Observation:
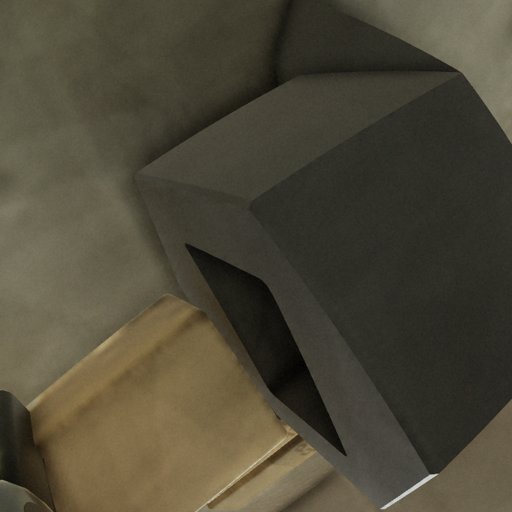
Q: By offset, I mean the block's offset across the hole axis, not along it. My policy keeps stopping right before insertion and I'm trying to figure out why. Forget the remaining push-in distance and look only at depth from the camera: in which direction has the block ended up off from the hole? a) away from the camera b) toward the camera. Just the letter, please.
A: a
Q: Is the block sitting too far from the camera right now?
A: Yes
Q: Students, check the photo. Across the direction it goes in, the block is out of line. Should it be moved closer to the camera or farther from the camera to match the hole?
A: Closer
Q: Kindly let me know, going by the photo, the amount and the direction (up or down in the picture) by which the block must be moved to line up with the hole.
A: Down, 2.2 mm
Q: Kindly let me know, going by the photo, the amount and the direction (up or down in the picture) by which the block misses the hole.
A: Up, 2.2 mm
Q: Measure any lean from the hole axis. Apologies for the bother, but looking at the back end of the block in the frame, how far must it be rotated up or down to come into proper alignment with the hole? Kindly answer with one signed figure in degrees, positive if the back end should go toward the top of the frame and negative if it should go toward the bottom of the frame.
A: +1.8°
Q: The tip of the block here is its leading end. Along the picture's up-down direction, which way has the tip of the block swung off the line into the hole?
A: Upward
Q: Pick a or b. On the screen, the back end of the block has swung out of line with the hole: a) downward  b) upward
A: a
